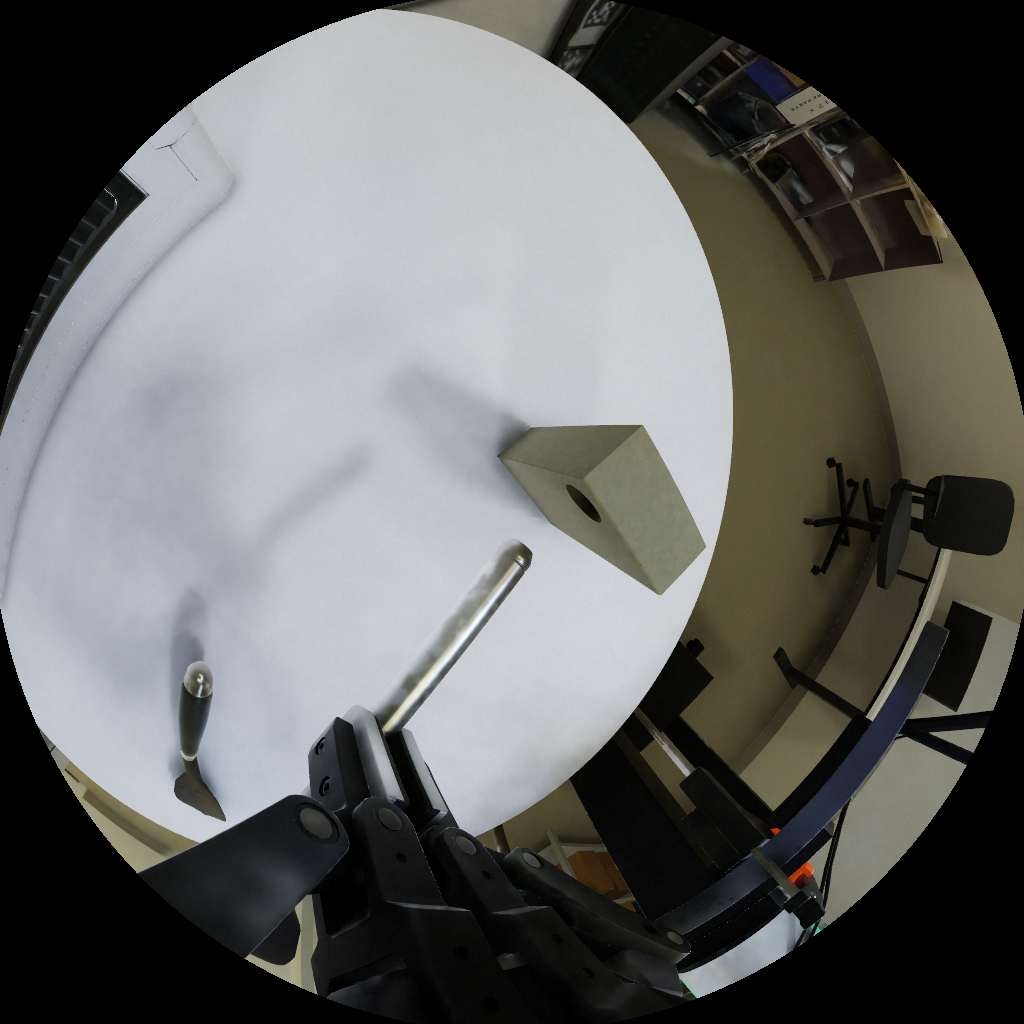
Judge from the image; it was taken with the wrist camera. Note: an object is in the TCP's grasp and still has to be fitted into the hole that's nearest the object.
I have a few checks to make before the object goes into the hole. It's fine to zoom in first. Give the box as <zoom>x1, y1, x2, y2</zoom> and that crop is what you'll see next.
<zoom>370, 430, 640, 700</zoom>
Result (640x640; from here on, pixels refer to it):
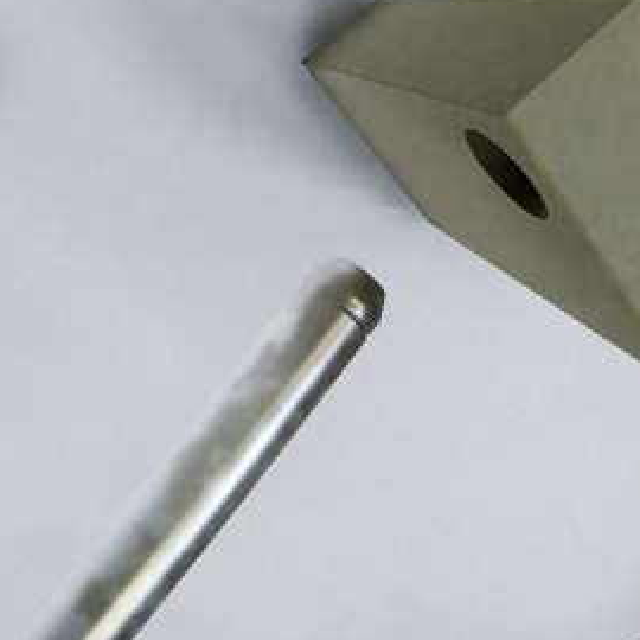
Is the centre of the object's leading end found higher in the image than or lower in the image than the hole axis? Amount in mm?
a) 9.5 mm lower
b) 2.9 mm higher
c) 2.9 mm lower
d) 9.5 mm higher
b
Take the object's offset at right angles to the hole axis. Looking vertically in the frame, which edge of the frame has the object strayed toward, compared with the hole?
The top edge
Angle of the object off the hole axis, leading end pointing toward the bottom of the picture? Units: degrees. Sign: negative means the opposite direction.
-12.2
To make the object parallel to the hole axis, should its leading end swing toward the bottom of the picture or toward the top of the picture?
Down
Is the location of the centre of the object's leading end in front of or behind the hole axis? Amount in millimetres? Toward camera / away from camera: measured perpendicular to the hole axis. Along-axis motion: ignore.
0.5 mm behind
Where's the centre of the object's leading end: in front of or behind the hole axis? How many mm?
0.5 mm behind
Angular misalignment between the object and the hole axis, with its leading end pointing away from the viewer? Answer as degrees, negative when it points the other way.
16.3
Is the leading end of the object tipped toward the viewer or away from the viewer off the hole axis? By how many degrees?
16.3° away
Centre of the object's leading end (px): (363, 270)
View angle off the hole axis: 76.7°
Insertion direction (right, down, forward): [0.75, -0.65, 0.07]
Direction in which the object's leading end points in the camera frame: [0.57, -0.74, 0.36]
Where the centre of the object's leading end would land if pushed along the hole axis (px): (490, 158)
